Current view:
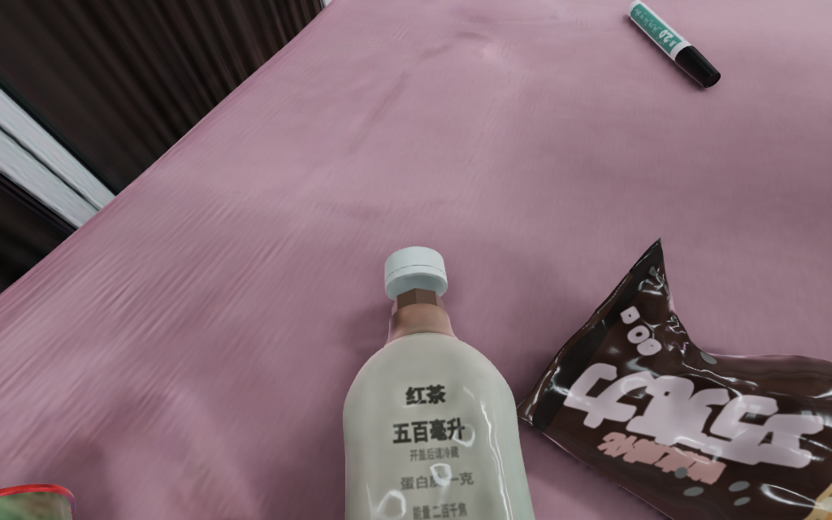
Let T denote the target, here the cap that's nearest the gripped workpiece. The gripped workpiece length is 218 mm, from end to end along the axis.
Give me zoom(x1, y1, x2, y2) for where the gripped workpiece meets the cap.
zoom(280, 210, 540, 470)
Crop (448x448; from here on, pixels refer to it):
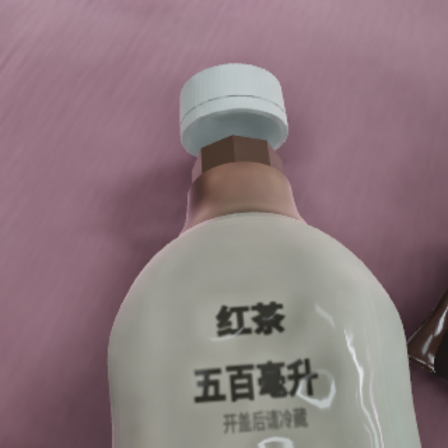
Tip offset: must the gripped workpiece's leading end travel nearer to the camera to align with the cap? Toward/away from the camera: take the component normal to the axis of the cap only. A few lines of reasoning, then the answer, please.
Leading end at (236, 165), cap at (234, 137)
Gap along the axis ≈ 7.1 mm
Pushed straight in, it lands at (234, 144)
Its miss has a component of 6.4 px further from the camera
Scale that way ≈ 1.72 px/mm
Offset = 6.4 / 1.72 = 3.7 mm
Answer: yes
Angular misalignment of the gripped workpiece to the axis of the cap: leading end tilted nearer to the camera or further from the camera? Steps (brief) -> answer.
If it were straight, the gripped workpiece would be seen about 62° from end-on
It's seen about 49° from end-on
Its rear end leans 62 - 49 = 13° nearer to the camera, so its leading end points further from the camera
Answer: further
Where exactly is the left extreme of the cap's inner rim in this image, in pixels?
(187, 142)
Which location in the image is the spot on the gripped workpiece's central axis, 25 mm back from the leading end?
(243, 240)
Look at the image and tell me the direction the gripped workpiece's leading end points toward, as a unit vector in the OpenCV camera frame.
[-0.07, -0.66, 0.75]
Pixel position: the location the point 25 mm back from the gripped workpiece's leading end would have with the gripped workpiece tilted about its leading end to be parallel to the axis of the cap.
(244, 250)
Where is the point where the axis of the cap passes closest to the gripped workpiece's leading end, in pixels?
(236, 159)
